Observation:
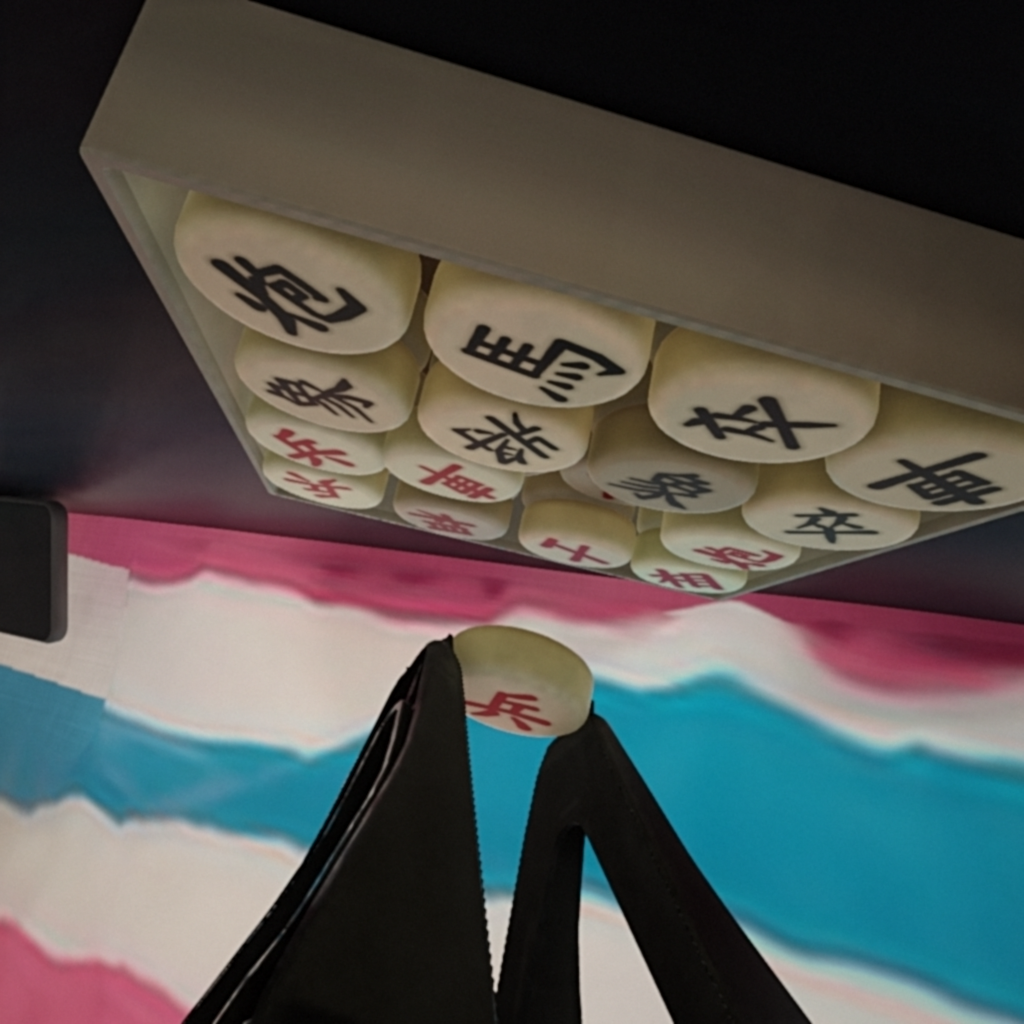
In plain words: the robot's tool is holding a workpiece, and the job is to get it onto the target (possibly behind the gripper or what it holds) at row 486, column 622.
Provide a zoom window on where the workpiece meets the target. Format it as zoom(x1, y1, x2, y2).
zoom(340, 330, 780, 770)
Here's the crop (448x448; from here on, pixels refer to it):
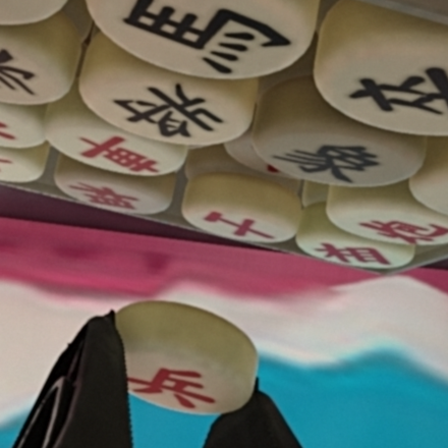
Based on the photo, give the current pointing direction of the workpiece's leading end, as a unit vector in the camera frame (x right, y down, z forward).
[0.25, -0.77, 0.59]
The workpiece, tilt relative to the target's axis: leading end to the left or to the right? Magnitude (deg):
Right, 2.8 degrees
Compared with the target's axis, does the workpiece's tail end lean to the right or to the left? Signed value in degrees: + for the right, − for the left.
-2.8
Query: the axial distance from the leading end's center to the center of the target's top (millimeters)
38.1 mm
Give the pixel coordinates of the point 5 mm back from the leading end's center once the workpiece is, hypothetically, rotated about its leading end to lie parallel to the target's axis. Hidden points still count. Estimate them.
[179, 364]
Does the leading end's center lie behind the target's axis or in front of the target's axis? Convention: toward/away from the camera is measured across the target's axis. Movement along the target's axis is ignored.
In front
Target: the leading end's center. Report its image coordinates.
[185, 335]
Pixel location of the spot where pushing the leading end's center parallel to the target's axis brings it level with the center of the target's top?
[224, 134]
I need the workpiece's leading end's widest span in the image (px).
151 px
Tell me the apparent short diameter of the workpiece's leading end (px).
65 px
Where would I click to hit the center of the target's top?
[288, 159]
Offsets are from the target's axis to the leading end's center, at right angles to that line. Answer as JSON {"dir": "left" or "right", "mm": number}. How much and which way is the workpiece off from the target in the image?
{"dir": "left", "mm": 12.8}
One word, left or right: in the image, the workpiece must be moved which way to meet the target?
right
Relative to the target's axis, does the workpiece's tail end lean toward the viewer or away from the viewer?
Toward
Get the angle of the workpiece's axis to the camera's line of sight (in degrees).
64.9 degrees
